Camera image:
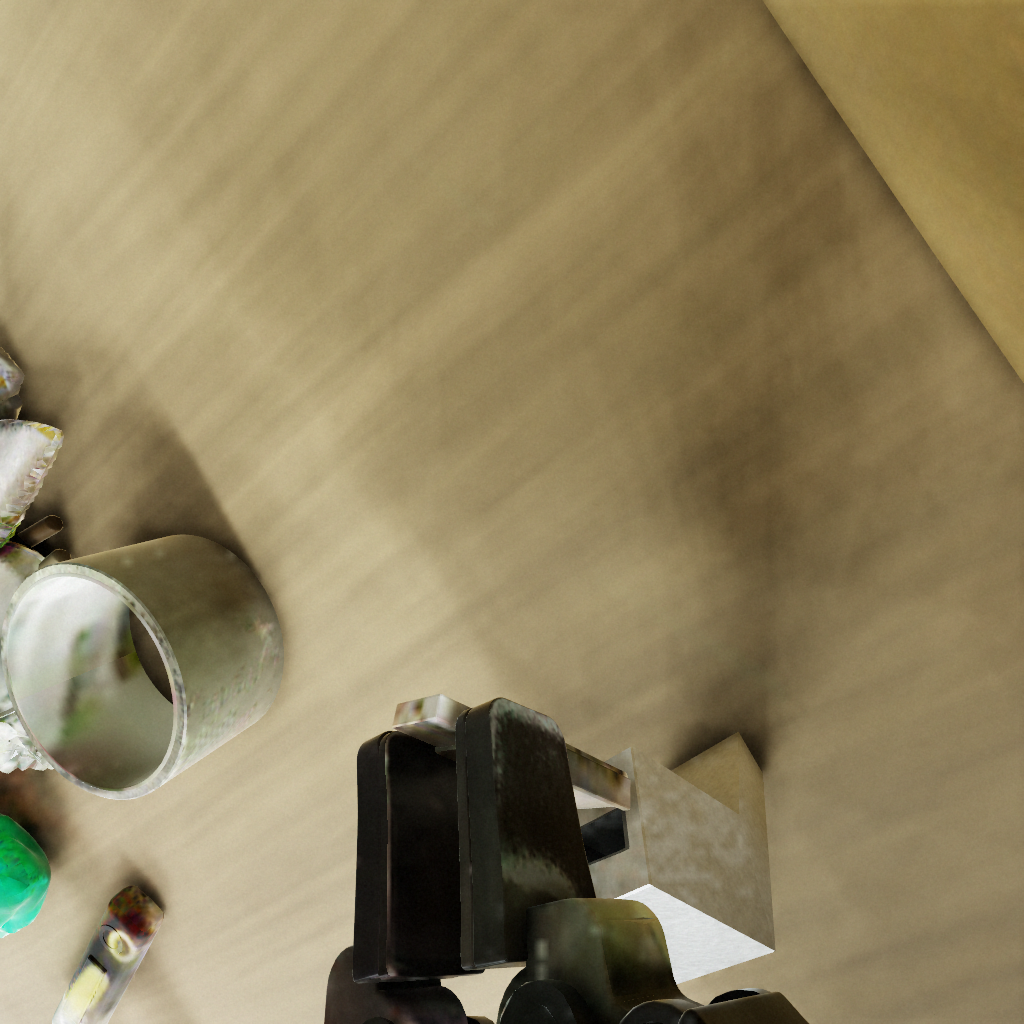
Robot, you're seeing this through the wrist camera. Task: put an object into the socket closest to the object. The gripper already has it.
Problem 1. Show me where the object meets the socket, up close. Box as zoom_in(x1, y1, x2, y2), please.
zoom_in(360, 600, 760, 1000)
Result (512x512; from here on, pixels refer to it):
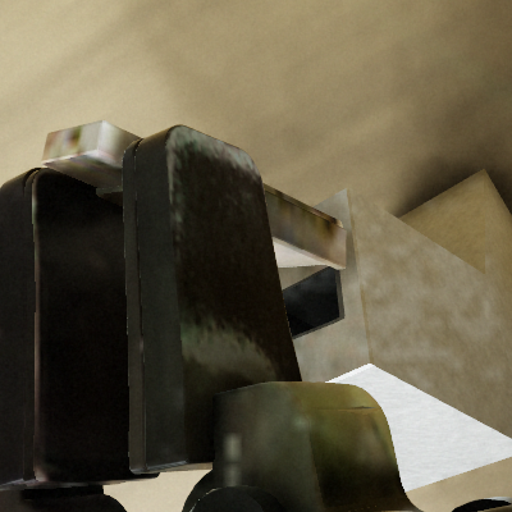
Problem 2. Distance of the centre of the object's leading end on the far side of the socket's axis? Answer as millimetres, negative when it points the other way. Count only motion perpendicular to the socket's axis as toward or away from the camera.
+0.3
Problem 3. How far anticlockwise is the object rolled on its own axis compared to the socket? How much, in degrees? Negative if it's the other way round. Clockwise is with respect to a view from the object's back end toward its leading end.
-16
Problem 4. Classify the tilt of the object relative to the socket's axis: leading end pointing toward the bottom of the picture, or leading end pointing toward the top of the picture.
Up
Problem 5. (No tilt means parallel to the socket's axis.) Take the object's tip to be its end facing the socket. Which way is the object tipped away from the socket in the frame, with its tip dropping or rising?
rising
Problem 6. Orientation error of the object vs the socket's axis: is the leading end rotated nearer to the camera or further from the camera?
Further
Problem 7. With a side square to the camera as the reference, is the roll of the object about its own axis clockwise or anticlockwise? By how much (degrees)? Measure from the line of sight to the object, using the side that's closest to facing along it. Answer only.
Anticlockwise, 22 deg
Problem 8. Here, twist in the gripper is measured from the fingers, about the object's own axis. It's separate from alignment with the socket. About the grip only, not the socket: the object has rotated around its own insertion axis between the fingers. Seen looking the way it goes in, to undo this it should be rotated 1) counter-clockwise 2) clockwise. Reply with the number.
1
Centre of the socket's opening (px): [300, 309]
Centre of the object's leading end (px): [309, 248]
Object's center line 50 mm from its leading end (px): [89, 151]
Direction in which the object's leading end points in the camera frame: [0.67, 0.50, 0.55]
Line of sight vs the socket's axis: 48 deg
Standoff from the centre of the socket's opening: 3.1 mm
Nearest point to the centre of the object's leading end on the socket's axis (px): [287, 302]
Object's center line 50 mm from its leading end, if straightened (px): [73, 110]
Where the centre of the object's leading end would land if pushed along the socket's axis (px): [321, 256]
